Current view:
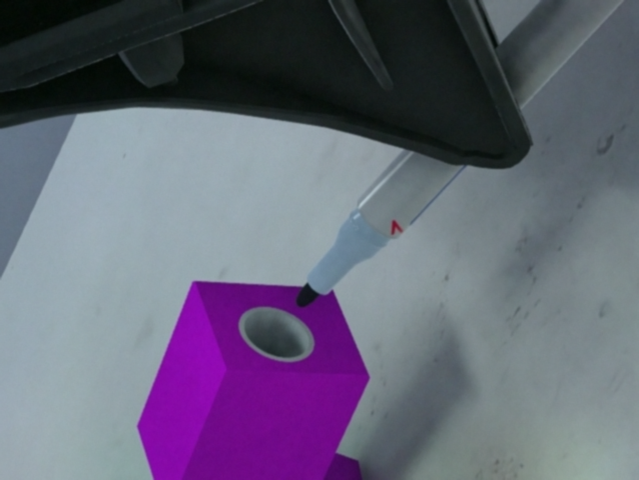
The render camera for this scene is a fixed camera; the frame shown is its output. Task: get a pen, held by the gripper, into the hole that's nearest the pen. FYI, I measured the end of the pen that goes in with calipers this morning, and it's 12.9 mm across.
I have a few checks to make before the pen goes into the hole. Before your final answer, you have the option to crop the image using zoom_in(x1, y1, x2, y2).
zoom_in(190, 150, 490, 450)
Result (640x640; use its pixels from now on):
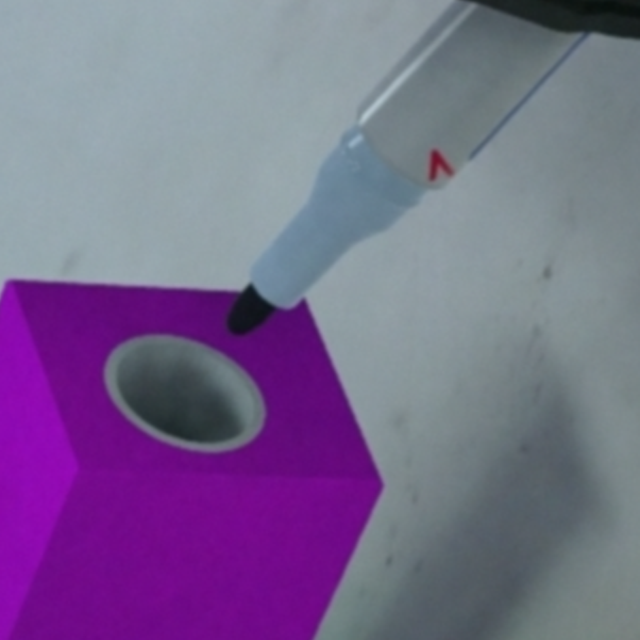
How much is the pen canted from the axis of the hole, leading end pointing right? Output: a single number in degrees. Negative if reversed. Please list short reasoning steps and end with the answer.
Leading end at [230, 331]
30 mm back along its center line: [397, 151]
If it were straight, that would be at [318, 123]
The difference has a component of 83.7 px right
At about 9.39 px/mm, that's 83.7 / 9.39 = 8.9 mm
Its rear end leans asin(8.9 / 30) = 17° that way, so its leading end points left
Final answer: -17
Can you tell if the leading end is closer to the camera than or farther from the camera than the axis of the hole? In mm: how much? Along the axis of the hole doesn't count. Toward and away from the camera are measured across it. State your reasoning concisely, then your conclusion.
Leading end at [230, 331], hole at [185, 392]
Gap along the axis ≈ 9.2 mm
Pushed straight in, it lands at [204, 392]
Its miss has a component of 7.7 px farther from the camera
Scale that way ≈ 5.59 px/mm
Offset = 7.7 / 5.59 = 1.4 mm
Final answer: farther, 1.4 mm
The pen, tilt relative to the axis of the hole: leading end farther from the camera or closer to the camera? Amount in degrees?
closer, 6 deg
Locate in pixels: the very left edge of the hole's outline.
[118, 364]
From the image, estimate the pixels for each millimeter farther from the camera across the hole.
5.6
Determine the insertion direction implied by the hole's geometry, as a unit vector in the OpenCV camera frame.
[-0.32, 0.75, 0.58]
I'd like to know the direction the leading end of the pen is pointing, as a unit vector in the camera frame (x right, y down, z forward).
[-0.60, 0.65, 0.47]
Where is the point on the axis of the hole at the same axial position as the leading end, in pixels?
[210, 331]
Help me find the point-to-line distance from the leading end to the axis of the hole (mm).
2.4 mm
